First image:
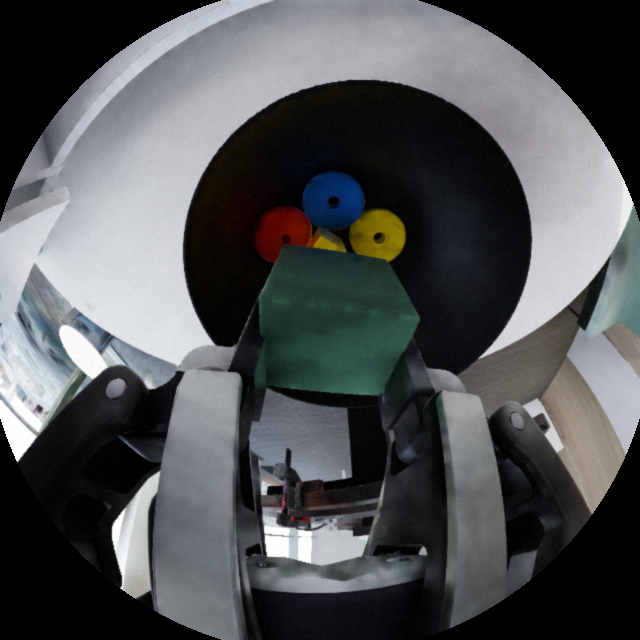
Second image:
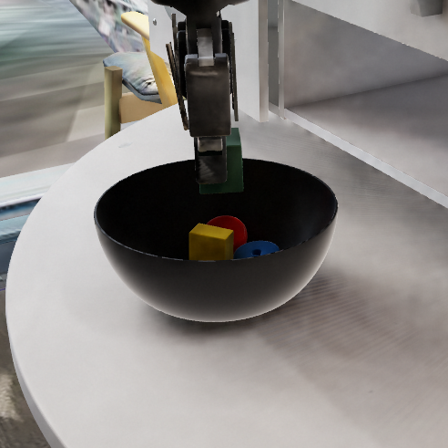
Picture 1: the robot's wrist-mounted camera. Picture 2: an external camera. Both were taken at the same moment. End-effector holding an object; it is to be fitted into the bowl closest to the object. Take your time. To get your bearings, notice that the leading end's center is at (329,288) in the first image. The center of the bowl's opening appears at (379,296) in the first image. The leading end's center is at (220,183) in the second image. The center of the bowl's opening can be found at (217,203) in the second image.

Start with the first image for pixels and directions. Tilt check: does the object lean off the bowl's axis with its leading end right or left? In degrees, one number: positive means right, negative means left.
+1

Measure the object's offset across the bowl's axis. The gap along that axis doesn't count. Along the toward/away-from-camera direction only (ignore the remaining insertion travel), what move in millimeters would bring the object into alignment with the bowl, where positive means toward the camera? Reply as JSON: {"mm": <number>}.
{"mm": -12.8}

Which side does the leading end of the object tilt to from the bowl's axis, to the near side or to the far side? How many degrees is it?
1° to the near side
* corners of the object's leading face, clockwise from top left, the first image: (283,243), (387,258), (366,325), (279,315)
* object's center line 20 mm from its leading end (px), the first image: (331,320)
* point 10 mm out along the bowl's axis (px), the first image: (384,309)
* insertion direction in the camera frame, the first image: [0.00, -0.59, 0.81]
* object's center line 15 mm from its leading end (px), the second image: (219,164)
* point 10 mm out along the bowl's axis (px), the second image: (216,190)
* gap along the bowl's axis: 5.8 mm
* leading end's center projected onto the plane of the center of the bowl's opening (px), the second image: (221,190)
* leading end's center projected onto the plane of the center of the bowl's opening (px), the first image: (329,281)
